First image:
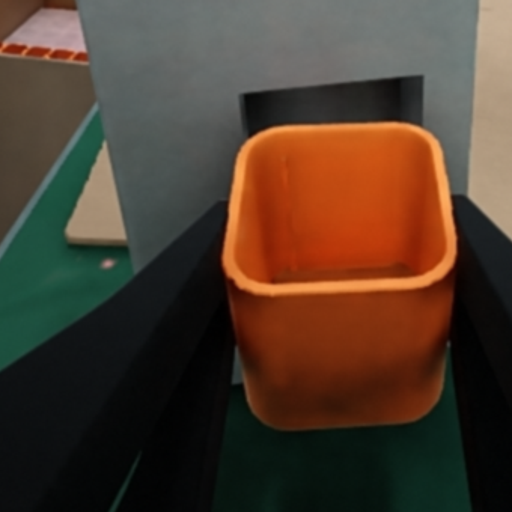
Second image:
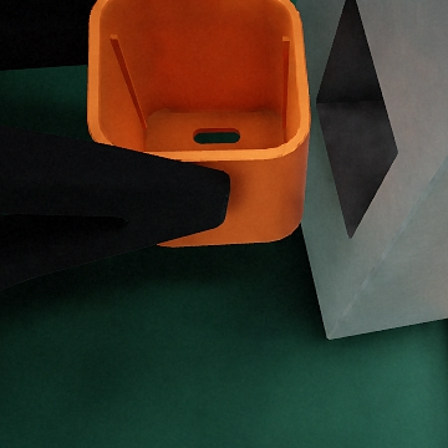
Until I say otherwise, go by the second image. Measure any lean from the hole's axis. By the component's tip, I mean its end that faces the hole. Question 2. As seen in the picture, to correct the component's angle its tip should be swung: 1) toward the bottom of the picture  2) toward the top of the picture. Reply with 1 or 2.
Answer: 2

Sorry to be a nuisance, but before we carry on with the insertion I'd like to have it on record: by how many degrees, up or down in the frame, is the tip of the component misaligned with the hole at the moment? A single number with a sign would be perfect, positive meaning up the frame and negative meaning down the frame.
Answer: -3°

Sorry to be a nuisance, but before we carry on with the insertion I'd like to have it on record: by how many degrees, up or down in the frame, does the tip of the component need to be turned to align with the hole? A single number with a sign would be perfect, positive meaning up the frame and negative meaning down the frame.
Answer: +3°

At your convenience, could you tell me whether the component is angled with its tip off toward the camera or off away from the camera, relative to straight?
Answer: Toward

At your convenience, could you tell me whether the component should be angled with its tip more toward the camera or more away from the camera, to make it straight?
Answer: Away

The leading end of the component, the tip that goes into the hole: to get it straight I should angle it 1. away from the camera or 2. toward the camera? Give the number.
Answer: 1
